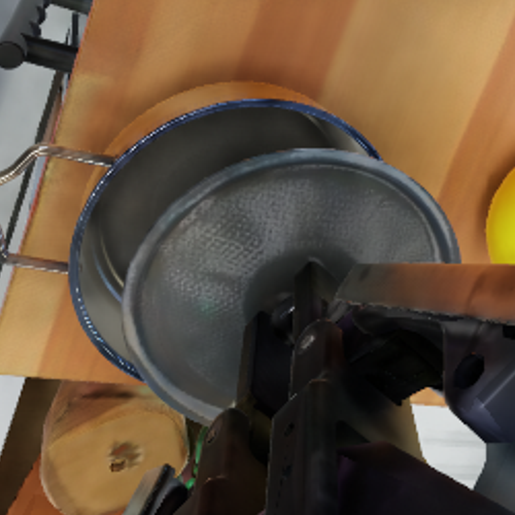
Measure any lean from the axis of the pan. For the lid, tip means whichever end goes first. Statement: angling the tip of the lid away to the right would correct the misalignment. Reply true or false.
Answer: false
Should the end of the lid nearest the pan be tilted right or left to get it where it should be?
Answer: left
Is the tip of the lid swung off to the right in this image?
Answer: Yes.
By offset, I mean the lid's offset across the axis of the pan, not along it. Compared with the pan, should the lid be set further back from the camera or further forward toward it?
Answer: Further forward
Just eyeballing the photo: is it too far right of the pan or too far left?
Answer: It's too far right.
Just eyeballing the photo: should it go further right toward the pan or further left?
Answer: It should go further left.
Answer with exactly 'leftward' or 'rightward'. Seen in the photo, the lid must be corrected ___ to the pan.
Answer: leftward
